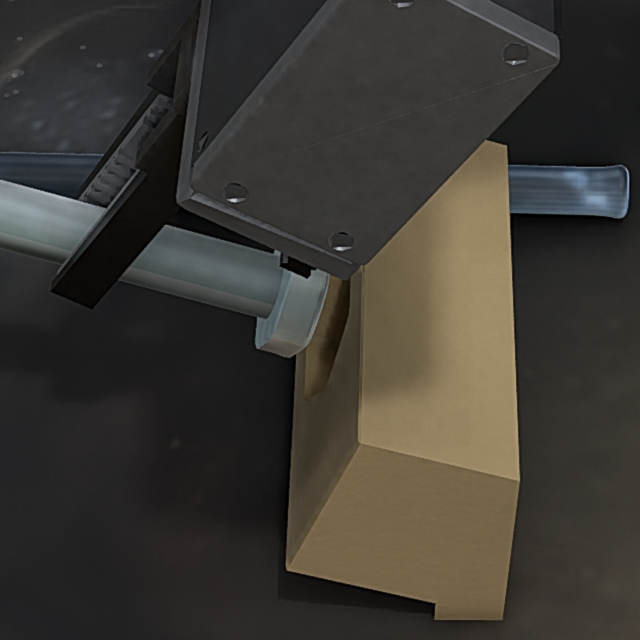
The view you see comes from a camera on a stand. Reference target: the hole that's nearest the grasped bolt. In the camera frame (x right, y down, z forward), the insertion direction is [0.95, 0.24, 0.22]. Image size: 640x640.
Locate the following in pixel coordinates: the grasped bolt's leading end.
(316, 299)
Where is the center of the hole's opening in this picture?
(327, 329)
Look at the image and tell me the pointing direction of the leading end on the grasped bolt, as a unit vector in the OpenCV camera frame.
[0.94, 0.25, 0.22]
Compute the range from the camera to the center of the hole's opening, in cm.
57.6 cm
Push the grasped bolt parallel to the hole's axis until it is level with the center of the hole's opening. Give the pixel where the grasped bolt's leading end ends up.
(329, 302)
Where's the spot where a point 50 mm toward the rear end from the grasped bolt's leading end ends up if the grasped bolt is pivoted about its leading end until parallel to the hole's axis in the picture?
(138, 254)
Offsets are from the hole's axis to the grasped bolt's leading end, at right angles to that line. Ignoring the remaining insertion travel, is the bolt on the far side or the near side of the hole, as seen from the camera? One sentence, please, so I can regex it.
It is on the far side.
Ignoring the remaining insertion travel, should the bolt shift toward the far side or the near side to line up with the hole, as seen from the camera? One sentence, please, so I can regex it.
It should shift toward the near side.
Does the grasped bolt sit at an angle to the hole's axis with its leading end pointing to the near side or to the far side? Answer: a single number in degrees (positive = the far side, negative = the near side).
0
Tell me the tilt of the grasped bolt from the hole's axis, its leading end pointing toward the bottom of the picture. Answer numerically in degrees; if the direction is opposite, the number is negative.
+1
